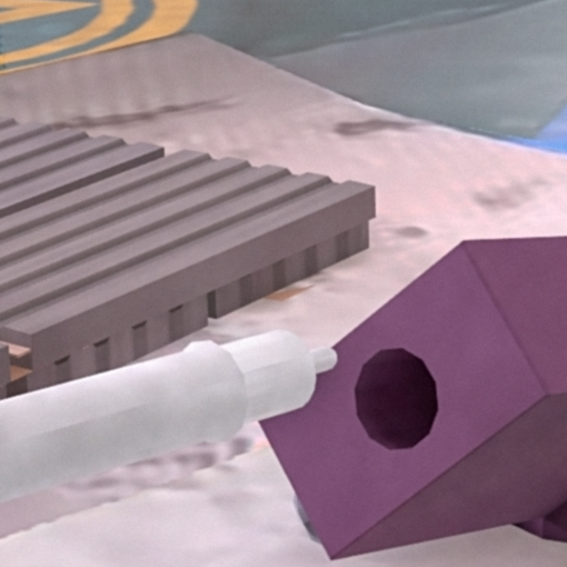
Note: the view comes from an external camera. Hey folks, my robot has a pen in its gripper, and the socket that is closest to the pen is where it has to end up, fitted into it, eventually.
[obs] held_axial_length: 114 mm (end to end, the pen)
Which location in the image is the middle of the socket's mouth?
(395, 399)
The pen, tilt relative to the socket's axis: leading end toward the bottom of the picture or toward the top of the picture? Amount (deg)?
up, 7 deg
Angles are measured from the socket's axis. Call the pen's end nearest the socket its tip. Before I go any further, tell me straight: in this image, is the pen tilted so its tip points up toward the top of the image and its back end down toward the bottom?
Yes
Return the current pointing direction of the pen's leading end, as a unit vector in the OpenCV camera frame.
[0.65, -0.12, 0.75]
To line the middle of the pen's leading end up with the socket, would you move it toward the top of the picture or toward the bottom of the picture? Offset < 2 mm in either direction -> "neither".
down
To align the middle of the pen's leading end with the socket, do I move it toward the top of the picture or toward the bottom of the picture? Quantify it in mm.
down, 6 mm
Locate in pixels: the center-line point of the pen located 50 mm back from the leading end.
(18, 446)
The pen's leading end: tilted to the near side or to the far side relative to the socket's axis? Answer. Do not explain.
near side
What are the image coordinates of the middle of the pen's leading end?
(333, 356)
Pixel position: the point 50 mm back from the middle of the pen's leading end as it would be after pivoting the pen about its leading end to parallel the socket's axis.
(46, 384)
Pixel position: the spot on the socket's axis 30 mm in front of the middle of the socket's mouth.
(245, 417)
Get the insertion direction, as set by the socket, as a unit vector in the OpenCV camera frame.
[0.58, 0.02, 0.81]
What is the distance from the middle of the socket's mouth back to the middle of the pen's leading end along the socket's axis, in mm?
14 mm
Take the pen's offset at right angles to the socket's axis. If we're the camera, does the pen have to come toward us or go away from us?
away from us
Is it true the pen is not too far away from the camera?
Yes
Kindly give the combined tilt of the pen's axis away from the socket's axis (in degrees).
9 deg
